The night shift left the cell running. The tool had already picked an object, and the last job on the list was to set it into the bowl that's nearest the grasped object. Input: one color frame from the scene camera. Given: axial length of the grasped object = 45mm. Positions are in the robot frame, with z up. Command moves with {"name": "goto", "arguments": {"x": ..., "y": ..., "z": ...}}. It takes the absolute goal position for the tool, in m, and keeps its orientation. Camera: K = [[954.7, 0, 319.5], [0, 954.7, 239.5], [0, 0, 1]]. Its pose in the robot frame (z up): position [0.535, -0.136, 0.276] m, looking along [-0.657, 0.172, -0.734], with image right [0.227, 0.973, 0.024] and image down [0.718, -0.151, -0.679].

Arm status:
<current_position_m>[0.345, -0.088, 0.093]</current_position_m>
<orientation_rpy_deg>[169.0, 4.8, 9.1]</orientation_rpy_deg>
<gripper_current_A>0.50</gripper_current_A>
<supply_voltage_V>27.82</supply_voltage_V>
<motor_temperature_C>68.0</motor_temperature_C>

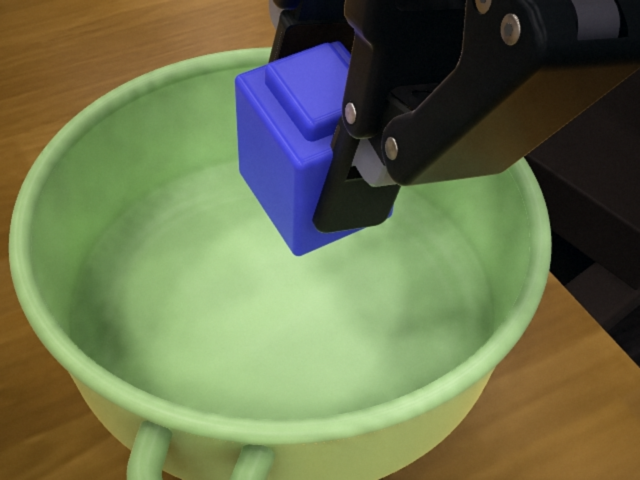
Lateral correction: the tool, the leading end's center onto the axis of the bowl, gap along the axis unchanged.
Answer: {"name": "goto", "arguments": {"x": 0.342, "y": -0.097, "z": 0.093}}
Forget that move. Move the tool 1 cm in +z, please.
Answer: {"name": "goto", "arguments": {"x": 0.345, "y": -0.088, "z": 0.103}}
